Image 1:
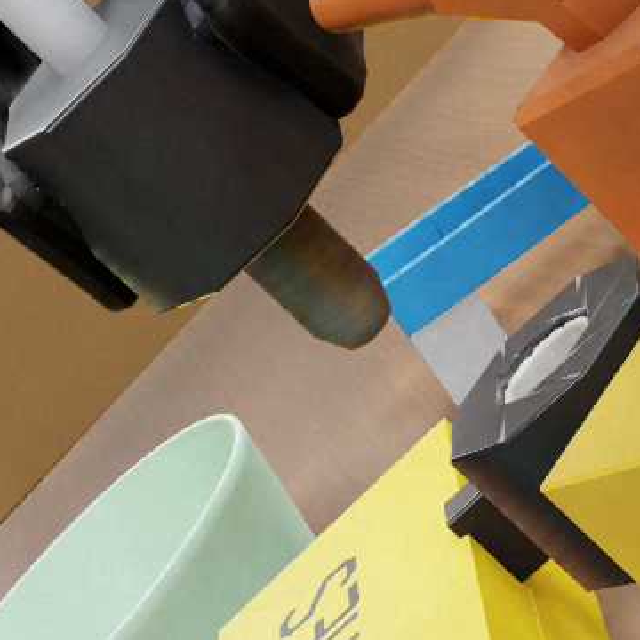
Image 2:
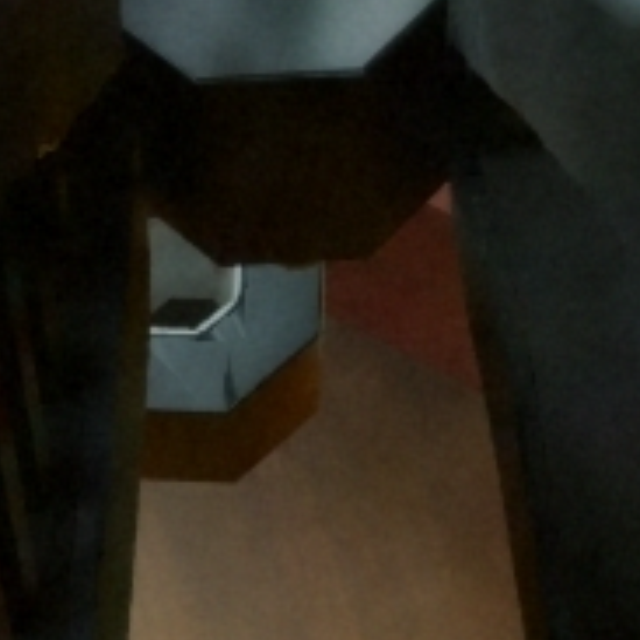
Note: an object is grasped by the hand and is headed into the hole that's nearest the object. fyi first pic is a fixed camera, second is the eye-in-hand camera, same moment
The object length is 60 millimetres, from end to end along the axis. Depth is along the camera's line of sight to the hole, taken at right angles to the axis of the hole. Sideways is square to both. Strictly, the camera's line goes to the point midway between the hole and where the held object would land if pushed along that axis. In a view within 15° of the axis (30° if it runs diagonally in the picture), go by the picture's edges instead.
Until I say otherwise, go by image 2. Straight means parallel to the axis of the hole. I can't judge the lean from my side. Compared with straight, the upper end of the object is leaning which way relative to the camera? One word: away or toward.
away

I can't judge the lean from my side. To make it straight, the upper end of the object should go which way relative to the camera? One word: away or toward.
toward

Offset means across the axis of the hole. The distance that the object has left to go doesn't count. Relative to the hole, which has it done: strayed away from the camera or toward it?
toward

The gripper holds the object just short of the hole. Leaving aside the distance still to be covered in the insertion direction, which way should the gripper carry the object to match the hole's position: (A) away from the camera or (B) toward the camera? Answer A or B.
A

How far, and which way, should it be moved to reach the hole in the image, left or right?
8.0 mm left
